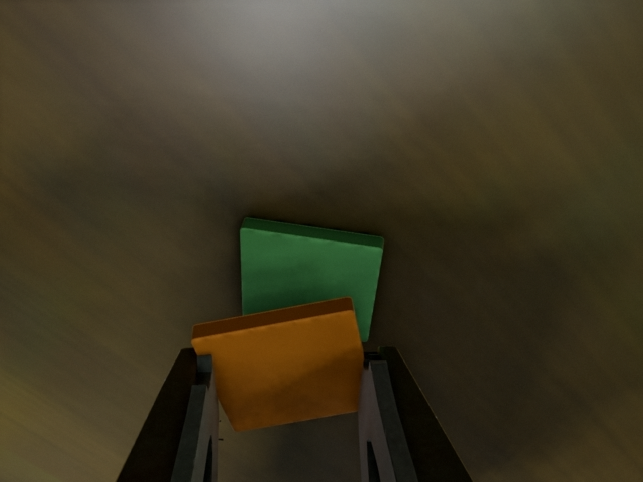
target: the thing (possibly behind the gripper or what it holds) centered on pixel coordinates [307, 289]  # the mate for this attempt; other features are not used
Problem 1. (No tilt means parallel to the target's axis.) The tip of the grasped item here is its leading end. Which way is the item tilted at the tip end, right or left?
Left

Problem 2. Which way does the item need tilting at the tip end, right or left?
Right

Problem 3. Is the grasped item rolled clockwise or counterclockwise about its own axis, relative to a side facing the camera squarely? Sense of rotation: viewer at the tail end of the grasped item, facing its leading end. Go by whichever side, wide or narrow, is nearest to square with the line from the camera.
Counterclockwise

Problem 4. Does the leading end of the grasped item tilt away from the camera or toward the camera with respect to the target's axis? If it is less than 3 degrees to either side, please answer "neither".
Away

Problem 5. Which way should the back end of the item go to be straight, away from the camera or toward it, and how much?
Away from the camera, 4 degrees.

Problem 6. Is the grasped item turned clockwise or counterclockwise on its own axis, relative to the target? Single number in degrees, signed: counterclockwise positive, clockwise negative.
14

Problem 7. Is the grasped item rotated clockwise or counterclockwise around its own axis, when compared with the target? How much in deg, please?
Counterclockwise, 14 degrees

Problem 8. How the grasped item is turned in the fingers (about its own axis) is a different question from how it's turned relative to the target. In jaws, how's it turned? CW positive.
-13°

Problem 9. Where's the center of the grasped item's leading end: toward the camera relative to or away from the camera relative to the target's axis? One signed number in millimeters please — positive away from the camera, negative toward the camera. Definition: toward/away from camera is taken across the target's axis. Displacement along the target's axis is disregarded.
-0.1

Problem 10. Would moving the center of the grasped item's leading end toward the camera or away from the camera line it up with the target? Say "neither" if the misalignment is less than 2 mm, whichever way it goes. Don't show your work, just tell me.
neither

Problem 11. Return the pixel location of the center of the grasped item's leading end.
(288, 361)

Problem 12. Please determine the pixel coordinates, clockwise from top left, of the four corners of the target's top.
(238, 228), (383, 249), (367, 343), (242, 323)

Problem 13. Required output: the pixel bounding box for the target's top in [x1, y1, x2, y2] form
[238, 228, 383, 343]

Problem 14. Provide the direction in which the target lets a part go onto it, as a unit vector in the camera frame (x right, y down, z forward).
[0.15, -0.65, 0.74]

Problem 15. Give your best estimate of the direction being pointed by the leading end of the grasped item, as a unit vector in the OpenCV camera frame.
[-0.08, -0.64, 0.76]

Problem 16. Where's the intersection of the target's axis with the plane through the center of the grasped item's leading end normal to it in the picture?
(290, 361)

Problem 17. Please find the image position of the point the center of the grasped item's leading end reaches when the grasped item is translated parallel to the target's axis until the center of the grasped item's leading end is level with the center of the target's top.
(305, 288)

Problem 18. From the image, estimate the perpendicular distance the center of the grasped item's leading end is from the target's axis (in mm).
0.4 mm
